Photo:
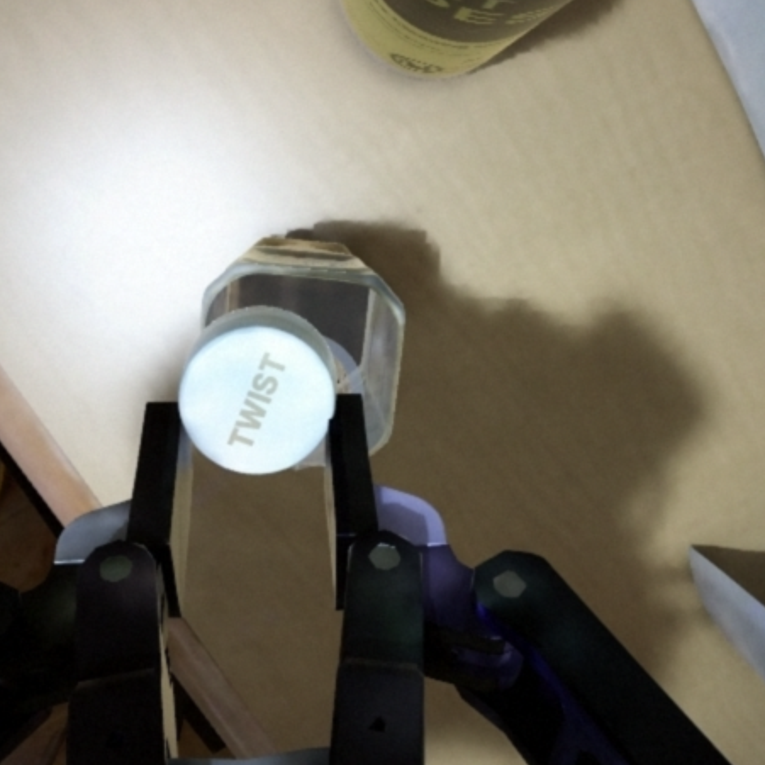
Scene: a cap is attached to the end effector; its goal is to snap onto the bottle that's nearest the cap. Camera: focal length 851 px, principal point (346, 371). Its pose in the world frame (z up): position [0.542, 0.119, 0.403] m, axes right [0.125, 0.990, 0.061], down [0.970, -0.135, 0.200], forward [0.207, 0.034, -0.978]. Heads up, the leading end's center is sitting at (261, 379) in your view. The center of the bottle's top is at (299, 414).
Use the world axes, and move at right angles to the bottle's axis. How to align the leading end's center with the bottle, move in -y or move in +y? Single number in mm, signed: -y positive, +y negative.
-6.7
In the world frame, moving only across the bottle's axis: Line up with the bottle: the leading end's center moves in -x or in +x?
+x
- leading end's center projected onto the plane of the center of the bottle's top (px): (262, 370)
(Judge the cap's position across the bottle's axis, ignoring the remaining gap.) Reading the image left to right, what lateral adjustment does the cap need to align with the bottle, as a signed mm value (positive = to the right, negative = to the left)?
+8.1 mm
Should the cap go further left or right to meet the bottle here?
right
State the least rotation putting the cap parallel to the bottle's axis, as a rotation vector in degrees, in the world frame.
[0, 0, 0]
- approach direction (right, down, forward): [-0.06, -0.20, 0.98]
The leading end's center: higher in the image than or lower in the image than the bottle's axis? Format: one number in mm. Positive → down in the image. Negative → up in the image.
-10.5
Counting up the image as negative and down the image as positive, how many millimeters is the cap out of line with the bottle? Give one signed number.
-10.5 mm
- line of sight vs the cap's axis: 12°
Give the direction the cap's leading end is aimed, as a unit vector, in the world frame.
[0.00, 0.01, -1.00]
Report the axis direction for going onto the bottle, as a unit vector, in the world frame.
[0.00, 0.00, -1.00]
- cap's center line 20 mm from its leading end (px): (256, 401)
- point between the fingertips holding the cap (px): (258, 429)
